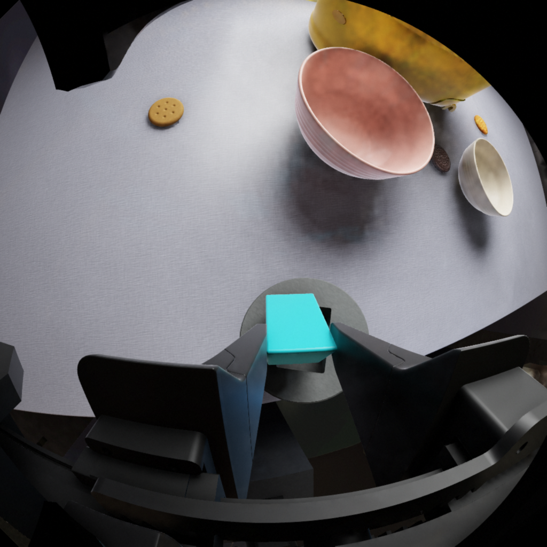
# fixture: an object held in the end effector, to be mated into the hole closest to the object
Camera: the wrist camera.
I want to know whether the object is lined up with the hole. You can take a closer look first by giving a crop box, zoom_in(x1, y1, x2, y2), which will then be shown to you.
zoom_in(240, 260, 370, 390)
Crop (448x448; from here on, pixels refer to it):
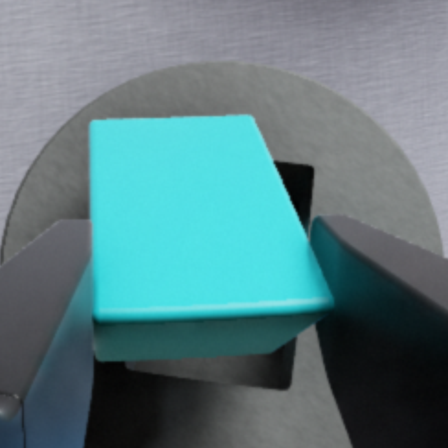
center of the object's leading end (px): (178, 235)
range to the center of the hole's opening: 16.0 cm

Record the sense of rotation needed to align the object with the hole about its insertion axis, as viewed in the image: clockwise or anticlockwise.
clockwise

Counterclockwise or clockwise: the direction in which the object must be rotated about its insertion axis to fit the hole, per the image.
clockwise

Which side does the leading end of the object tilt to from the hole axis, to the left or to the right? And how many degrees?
5° left

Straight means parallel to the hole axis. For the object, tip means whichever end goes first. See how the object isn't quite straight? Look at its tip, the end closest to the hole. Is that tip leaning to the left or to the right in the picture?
Left
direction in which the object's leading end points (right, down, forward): [-0.01, 0.46, 0.89]

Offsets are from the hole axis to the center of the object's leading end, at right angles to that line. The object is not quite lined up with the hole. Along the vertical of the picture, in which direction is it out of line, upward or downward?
Upward

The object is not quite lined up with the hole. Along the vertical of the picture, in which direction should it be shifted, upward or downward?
Downward
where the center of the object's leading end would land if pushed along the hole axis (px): (179, 256)

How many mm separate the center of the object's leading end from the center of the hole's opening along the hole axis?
Unclear when looking along the axis: about 0 to 17 mm. A side view would help.
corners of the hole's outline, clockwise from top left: (161, 146), (315, 165), (290, 391), (124, 369)
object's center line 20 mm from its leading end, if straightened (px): (177, 200)
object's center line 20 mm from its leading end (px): (189, 198)

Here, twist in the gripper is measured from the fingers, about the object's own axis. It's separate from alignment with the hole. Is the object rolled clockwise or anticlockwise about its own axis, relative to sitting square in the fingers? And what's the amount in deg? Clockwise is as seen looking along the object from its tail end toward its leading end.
1° anticlockwise
